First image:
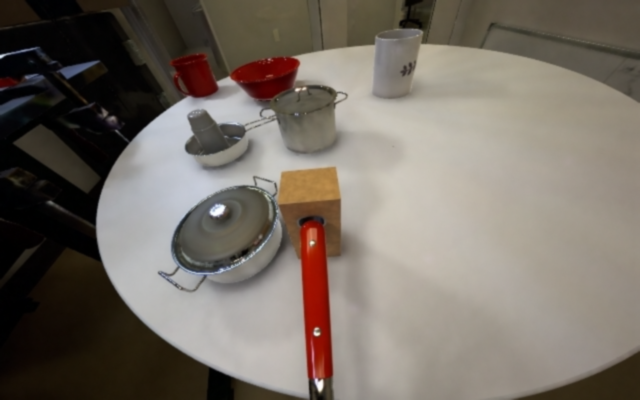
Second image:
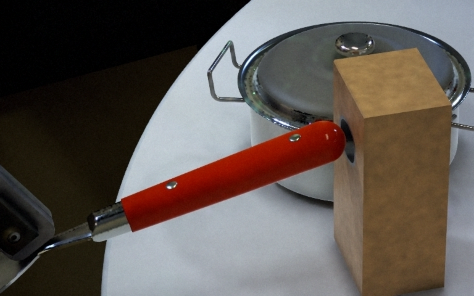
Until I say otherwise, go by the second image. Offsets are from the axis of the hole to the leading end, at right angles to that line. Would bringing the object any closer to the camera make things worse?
Yes

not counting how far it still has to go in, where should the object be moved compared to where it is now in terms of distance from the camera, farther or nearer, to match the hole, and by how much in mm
farther, 2.6 mm

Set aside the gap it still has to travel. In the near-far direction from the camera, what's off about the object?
It's too near the camera.

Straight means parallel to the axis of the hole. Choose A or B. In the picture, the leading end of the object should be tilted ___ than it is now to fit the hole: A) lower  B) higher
A

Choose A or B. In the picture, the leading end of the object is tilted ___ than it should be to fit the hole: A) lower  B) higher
B

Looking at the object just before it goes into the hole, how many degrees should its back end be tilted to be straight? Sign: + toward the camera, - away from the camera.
+8°

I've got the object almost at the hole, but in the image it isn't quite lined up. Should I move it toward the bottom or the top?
bottom

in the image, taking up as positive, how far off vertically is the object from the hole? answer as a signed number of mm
+2.6 mm
